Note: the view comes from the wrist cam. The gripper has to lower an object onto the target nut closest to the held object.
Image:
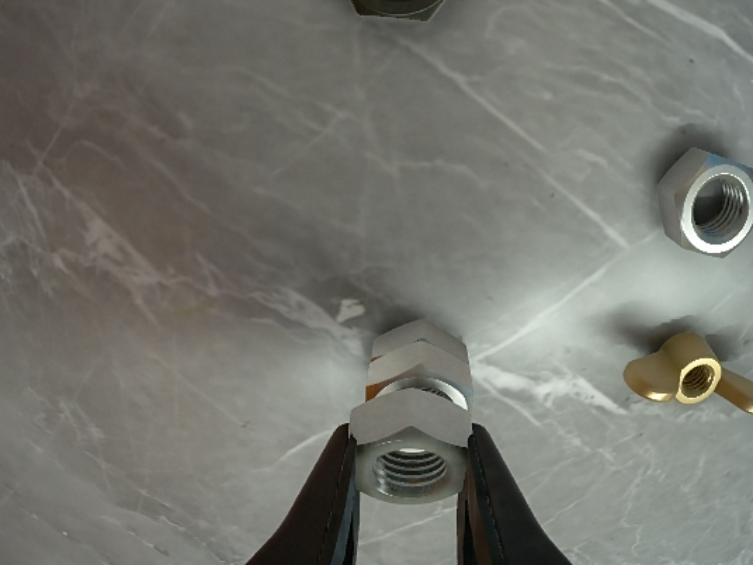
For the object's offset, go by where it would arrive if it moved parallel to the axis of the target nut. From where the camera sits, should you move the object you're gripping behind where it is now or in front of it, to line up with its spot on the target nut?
Behind

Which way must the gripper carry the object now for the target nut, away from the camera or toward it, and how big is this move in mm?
Away from the camera, 2.5 mm.

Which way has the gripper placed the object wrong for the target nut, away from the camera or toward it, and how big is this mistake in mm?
Toward the camera, 2.5 mm.

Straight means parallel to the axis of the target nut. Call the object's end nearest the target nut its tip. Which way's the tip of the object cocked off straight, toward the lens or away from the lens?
Toward

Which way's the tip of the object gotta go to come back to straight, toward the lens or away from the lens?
Away

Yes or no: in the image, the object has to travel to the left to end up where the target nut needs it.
No

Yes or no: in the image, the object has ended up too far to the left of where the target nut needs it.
Yes

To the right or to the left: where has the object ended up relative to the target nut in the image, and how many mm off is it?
To the left, 1.7 mm
